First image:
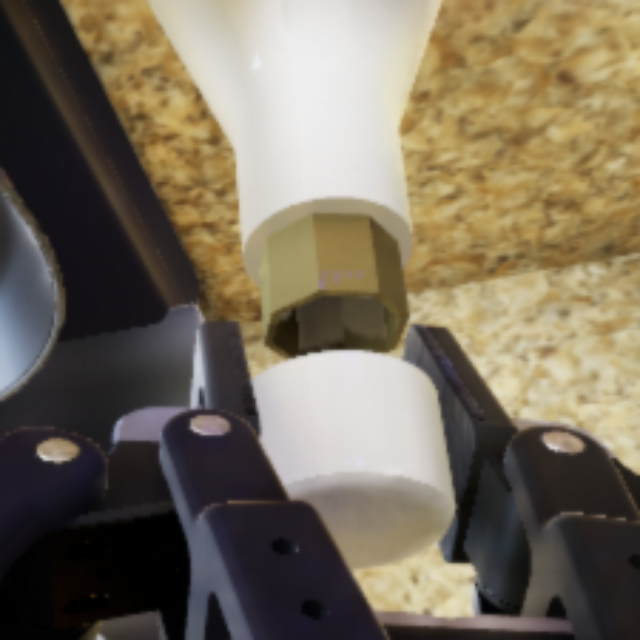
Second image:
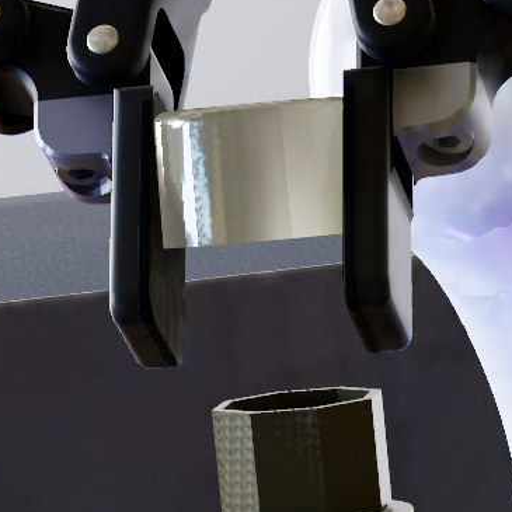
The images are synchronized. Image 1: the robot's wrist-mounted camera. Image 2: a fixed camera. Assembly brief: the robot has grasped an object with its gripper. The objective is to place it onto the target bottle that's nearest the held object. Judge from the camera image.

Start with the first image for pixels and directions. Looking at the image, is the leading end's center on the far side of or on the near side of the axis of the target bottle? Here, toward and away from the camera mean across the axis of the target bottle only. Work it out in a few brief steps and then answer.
The first image: leading end at (333, 411), target bottle at (335, 331)
The second image: leading end at (265, 239), target bottle at (296, 399)
Let g be the gap along the axis, d the offset away from the first image's camera, and s the offset to the right in the first image
s ≈ -1.5 mm
In the first image it looks 12.1 mm out along the axis: 0.83 g + 0.56 d = 12.1
In the second image it looks 24.0 mm out along the axis: 0.99 g - 0.12 d + 0.01 s = 24.0
Solving: g = 22.8 mm, d = -12.2 mm
Answer: near side
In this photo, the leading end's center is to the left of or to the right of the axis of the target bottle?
left
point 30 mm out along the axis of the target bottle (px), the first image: (351, 488)
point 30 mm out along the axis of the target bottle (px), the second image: (276, 195)
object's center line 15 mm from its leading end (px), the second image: (256, 138)
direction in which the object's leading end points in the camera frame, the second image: [0.09, 0.99, 0.06]
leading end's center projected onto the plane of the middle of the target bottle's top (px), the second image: (280, 391)
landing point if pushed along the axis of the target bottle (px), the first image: (321, 291)
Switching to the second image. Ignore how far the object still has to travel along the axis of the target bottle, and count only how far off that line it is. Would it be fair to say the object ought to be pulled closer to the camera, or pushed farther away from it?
pulled
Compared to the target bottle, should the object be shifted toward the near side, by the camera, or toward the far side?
Toward the near side, 12.0 mm.
